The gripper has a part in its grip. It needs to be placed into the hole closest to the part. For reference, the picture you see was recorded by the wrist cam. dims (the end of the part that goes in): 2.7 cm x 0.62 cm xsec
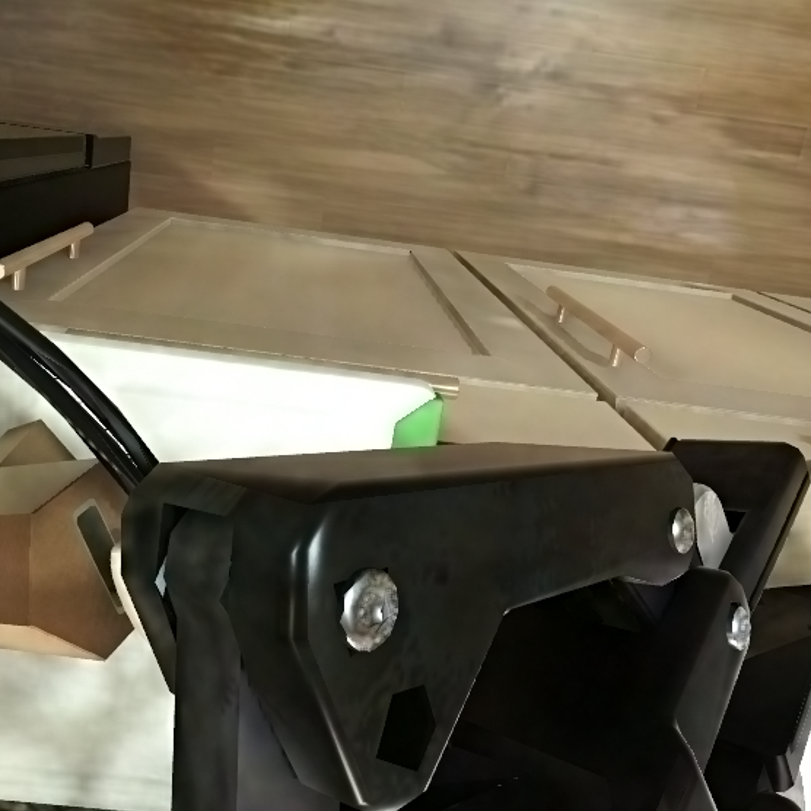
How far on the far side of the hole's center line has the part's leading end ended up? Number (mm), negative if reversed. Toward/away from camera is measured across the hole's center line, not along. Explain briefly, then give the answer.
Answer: Leading end at (124, 592), hole at (106, 556)
Gap along the axis ≈ 12.2 mm
Pushed straight in, it lands at (92, 590)
Its miss has a component of 9.2 px closer to the camera
Scale that way ≈ 3.08 px/mm
Offset = 9.2 / 3.08 = 3.0 mm
So: -3.0

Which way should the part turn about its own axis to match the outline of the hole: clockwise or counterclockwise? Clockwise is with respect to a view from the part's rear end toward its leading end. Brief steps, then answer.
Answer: Across its leading end, its midline runs from (110, 556) to (138, 627)
Matched to the hole, that would run from (108, 558) to (140, 625)
So it's rolled about 4° clockwise
So: counterclockwise

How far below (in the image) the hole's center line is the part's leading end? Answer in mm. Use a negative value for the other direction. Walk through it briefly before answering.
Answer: Leading end at (124, 592), hole at (106, 556)
Gap along the axis ≈ 12.2 mm
Pushed straight in, it lands at (92, 590)
Its miss has a component of 34.9 px down in the image
Scale that way ≈ 4.11 px/mm
Offset = 34.9 / 4.11 = 8.5 mm
So: 8.5

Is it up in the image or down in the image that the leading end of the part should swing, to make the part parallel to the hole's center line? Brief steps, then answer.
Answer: Leading end at (124, 592)
10 mm back along its center line: (157, 589)
If it were straight, that would be at (152, 593)
The difference has a component of 4.7 px up in the image
At about 4.45 px/mm, that's 4.7 / 4.45 = 1.1 mm
Its rear end leans asin(1.1 / 10) = 6° that way, so its leading end points down in the image
So: up

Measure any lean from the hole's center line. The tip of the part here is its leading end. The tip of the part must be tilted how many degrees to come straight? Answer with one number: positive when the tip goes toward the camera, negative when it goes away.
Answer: -8°
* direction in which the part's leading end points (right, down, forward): [-0.90, 0.23, 0.38]
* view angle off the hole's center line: 40°
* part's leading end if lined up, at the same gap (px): (137, 556)
